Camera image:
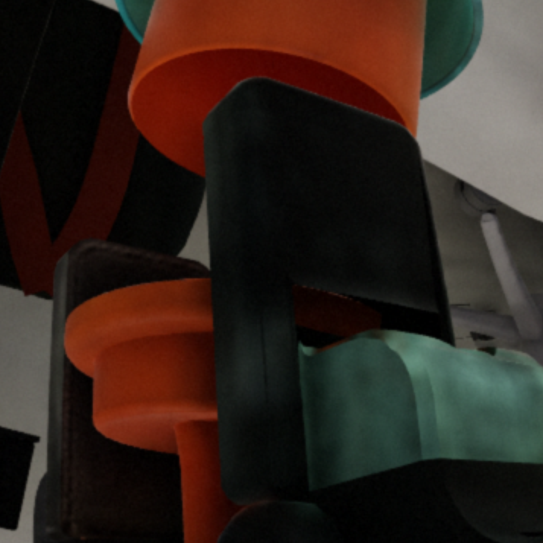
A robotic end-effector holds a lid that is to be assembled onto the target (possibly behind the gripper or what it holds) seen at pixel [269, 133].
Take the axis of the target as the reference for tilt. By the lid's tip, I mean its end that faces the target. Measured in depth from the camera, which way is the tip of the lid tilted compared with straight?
Away from the camera
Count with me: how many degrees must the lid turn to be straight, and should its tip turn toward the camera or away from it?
2 degrees, toward the camera.
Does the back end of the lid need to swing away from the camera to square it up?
Yes
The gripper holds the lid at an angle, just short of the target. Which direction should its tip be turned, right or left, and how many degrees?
Right, 8 degrees
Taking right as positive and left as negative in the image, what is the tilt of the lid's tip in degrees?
-8°
